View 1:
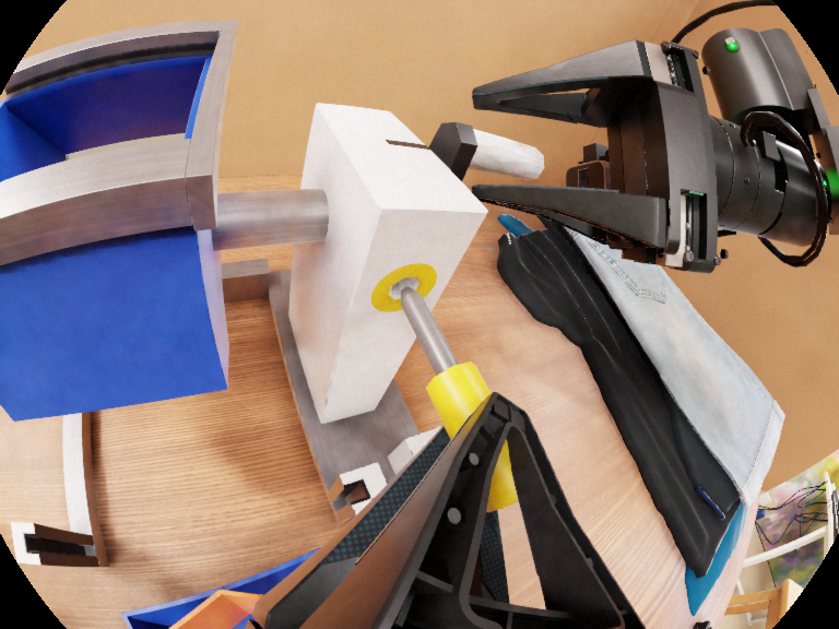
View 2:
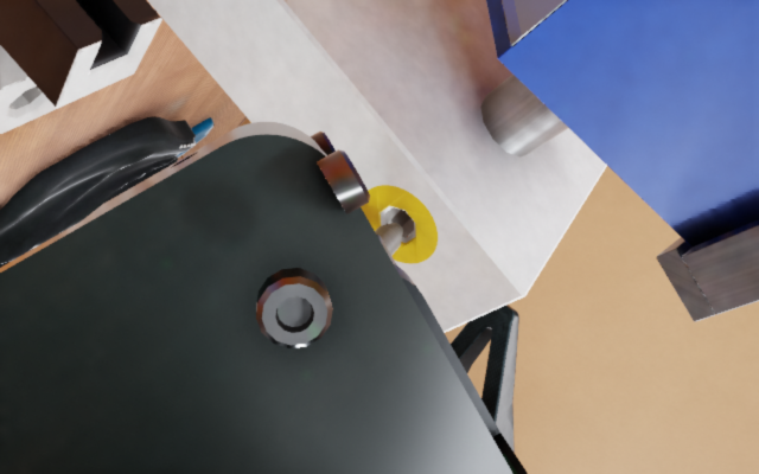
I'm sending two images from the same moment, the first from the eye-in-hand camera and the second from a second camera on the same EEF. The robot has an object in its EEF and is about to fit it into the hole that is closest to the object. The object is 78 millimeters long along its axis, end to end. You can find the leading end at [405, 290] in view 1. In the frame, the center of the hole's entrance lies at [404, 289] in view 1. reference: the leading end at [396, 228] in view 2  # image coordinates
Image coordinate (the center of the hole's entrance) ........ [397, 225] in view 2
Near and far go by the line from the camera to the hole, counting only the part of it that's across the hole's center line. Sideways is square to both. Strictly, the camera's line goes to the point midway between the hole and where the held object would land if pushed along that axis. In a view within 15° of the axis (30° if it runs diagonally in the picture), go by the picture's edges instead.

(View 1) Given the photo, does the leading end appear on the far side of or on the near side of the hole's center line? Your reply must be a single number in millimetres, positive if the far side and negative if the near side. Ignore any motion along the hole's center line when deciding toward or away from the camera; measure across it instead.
-0.5

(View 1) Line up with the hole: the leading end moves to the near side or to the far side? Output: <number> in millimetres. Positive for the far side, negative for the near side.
0.5

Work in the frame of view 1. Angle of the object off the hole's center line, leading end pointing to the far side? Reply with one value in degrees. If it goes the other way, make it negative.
2

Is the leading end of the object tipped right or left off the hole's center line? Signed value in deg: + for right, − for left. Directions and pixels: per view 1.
1
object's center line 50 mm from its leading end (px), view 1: [471, 415]
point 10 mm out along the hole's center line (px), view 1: [416, 310]
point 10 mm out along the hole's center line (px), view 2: [379, 243]
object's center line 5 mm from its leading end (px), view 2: [388, 237]
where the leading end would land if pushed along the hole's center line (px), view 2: [398, 226]
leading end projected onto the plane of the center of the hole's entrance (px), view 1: [404, 288]
